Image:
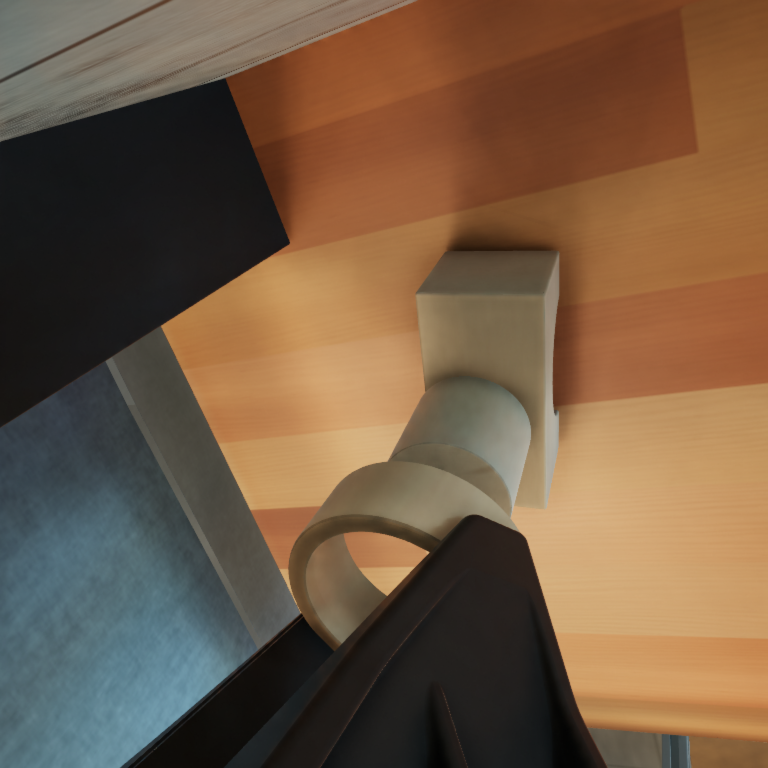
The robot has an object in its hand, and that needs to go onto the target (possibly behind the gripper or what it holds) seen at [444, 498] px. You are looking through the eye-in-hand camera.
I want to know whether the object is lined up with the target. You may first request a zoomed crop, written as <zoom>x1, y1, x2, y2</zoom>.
<zoom>200, 340, 600, 740</zoom>
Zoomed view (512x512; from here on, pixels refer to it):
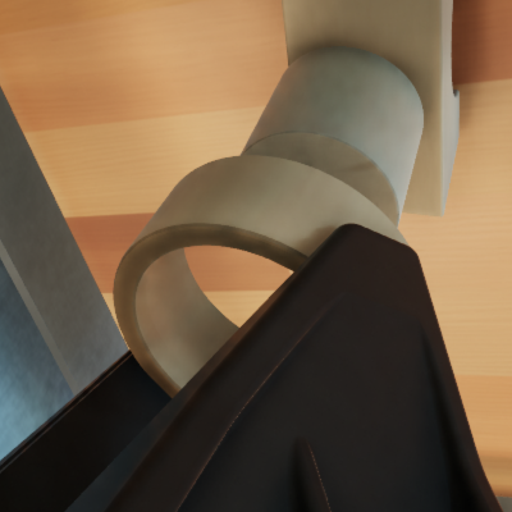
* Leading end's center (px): (287, 270)
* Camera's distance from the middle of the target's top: 15.1 cm
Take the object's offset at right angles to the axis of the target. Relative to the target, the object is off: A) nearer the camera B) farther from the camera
A
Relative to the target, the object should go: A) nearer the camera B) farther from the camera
B
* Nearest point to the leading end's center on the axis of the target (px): (276, 295)
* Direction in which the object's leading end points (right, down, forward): [0.39, -0.48, 0.79]
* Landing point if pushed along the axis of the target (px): (322, 178)
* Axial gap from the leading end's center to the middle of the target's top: 21.6 mm
